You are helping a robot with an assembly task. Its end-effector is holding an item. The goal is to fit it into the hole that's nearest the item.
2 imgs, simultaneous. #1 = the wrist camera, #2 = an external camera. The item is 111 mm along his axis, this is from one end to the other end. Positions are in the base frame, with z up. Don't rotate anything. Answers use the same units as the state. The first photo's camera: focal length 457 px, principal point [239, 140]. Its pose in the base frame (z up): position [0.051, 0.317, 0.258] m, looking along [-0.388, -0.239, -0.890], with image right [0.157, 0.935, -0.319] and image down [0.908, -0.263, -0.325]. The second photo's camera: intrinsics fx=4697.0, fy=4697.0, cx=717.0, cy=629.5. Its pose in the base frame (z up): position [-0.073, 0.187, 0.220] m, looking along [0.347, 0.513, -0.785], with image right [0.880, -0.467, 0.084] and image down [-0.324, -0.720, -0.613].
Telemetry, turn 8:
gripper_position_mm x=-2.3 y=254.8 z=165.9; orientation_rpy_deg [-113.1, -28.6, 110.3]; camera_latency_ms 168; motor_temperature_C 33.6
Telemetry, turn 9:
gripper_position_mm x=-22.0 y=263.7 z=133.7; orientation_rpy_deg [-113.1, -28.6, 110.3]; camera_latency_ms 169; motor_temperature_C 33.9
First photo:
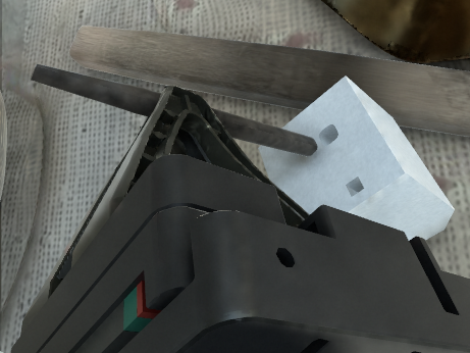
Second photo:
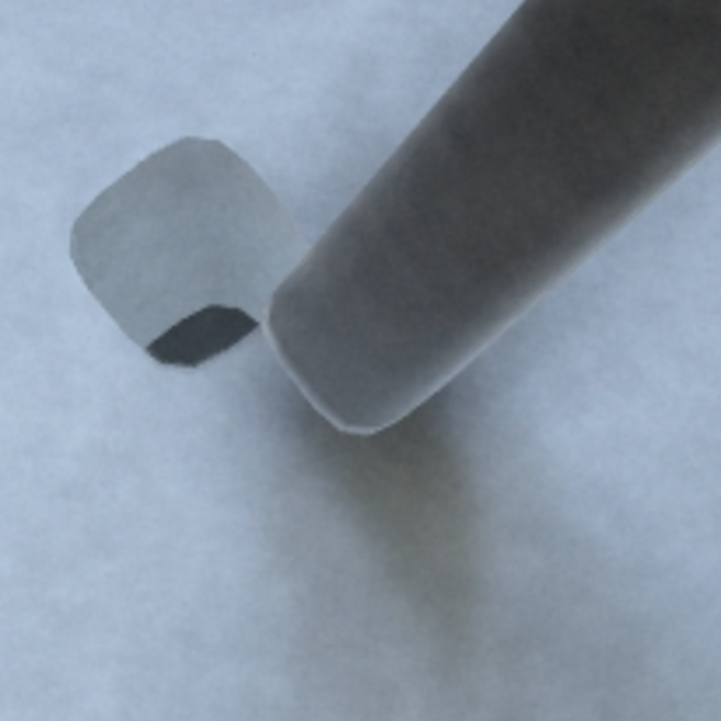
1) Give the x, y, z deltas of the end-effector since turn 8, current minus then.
x=-19.7 y=8.9 z=-32.2

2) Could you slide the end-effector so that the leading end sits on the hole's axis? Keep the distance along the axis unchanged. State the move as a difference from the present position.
x=-4.6 y=6.7 z=1.7
